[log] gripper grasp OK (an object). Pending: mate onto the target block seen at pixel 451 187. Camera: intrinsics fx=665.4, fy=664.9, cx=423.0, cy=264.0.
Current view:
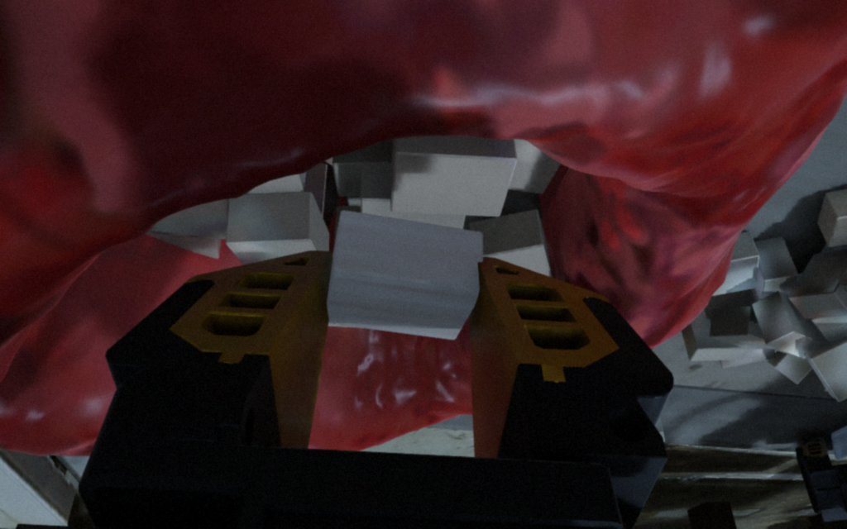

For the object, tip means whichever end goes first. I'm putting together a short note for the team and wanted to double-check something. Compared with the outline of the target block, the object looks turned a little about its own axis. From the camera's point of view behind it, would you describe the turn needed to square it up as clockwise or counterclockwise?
Counterclockwise

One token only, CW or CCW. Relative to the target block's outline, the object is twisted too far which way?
CW

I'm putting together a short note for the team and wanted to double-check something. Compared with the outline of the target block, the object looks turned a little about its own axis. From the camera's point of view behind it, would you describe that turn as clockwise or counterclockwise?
Clockwise

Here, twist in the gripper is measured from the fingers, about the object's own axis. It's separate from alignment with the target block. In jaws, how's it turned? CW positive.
+9°

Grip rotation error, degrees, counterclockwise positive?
-9°

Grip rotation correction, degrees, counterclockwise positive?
+9°

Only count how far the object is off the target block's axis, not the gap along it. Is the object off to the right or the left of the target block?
It's off to the left.

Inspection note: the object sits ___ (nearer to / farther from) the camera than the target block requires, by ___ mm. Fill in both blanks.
Nearer to, 12.7 mm

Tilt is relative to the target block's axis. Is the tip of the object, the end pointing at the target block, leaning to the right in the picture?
Yes

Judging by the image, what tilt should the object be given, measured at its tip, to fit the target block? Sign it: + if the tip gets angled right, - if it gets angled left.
-3°

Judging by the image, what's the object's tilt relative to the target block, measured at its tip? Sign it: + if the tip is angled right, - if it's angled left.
3°
